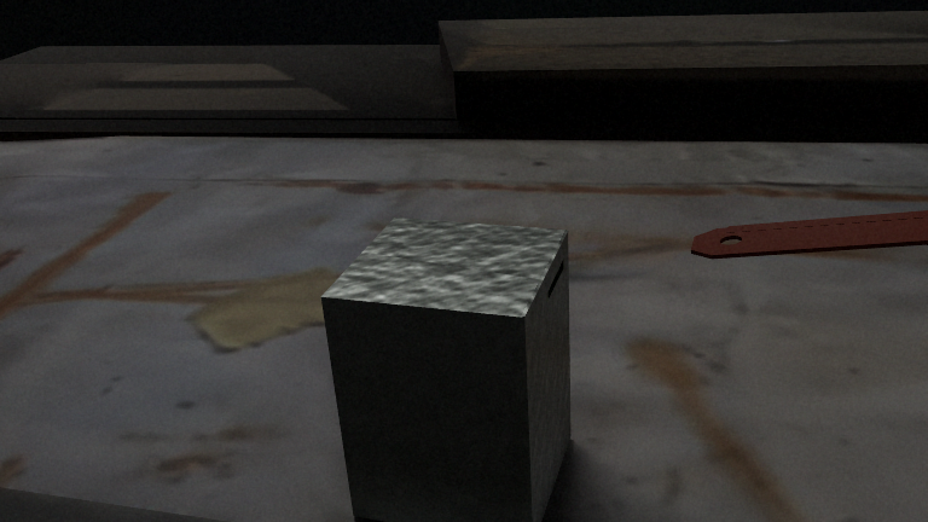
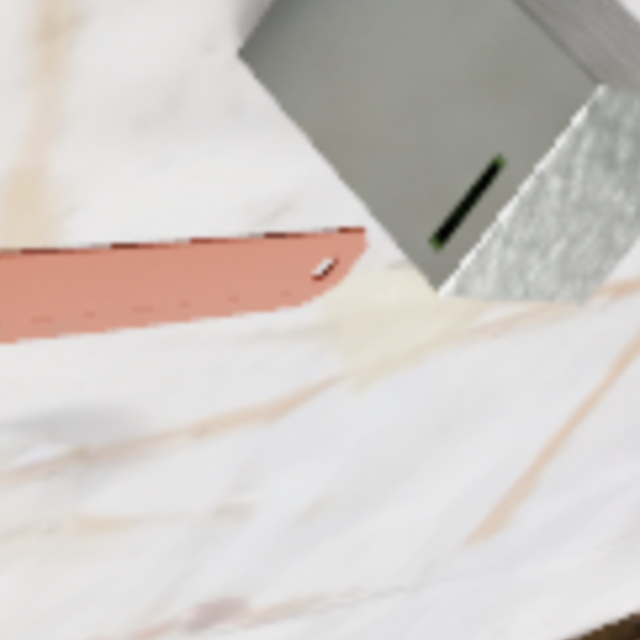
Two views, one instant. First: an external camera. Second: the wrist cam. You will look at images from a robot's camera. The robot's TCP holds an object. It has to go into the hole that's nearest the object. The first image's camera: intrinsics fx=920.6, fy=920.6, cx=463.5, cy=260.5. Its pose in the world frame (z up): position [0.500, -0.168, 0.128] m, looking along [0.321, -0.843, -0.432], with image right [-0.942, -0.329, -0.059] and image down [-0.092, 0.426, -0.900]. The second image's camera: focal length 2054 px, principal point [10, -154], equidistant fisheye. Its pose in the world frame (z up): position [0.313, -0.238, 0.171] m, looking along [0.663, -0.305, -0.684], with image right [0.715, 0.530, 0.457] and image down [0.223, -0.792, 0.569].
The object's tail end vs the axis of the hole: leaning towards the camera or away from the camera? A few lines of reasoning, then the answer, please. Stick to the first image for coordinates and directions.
If it were straight, the object would be seen about 86° from end-on
It's seen about 81° from end-on
Its tail end leans 86 - 81 = 5° towards the camera, so its leading end points away from the camera
Answer: Towards
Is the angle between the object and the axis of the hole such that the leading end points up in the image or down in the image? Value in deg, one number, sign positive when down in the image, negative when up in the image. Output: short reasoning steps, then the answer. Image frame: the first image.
Leading end at [692, 244]
30 mm back along its center line: [866, 232]
If it were straight, that would be at [864, 257]
The difference has a component of 24.7 px up in the image
At about 5.64 px/mm, that's 24.7 / 5.64 = 4.4 mm
Its tail end leans asin(4.4 / 30) = 8° that way, so its leading end points down in the image
Answer: 8
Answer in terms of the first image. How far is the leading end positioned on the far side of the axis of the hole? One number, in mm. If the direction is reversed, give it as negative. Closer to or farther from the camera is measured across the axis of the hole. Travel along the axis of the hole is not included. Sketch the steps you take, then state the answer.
The first image: leading end at [692, 244], hole at [555, 279]
The second image: leading end at [352, 263], hole at [467, 203]
Let g be the gap along the axis, d the offset away from the first image's camera, and s the offset downward in the first image
s ≈ -8.7 mm
In the first image it looks 25.0 mm out along the axis: 0.98 g + 0.2 d = 25.0
In the second image it looks 12.9 mm out along the axis: 0.57 g + 0.73 d + 0.38 s = 12.9
Solving: g = 25.0 mm, d = 2.7 mm
Answer: 2.7
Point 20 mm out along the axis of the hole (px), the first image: [660, 288]
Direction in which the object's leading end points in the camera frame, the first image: [-0.92, 0.07, 0.39]
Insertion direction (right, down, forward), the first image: [-0.95, -0.08, 0.30]
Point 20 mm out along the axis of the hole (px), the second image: [376, 191]
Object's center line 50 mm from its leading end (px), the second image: [108, 287]
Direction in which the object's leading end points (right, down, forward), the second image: [0.63, 0.12, 0.77]
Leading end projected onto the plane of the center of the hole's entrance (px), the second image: [468, 272]
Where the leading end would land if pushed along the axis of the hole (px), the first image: [562, 235]
